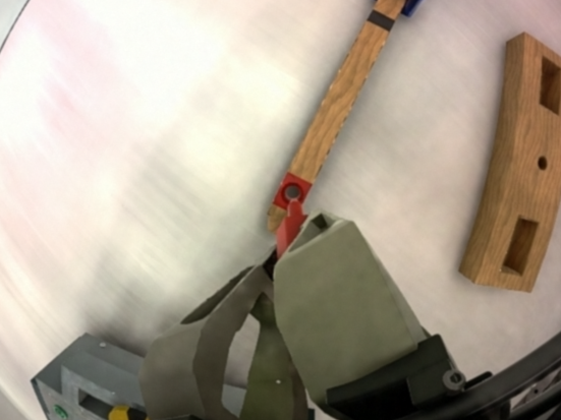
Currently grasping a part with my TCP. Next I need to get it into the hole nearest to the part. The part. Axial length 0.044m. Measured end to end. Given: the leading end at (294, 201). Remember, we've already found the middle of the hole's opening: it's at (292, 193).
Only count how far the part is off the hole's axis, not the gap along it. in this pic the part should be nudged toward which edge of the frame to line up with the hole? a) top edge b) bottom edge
a
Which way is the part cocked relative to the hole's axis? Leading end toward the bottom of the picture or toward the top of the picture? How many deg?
27° up
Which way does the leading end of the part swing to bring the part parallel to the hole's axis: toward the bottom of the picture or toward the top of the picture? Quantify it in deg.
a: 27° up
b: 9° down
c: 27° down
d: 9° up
c
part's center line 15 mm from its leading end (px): (296, 219)
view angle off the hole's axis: 7°
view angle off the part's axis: 34°
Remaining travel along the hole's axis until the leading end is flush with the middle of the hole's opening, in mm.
Unclear when looking along the axis: probably 10 to 28 mm. A side view would settle it.
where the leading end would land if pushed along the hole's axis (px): (295, 196)
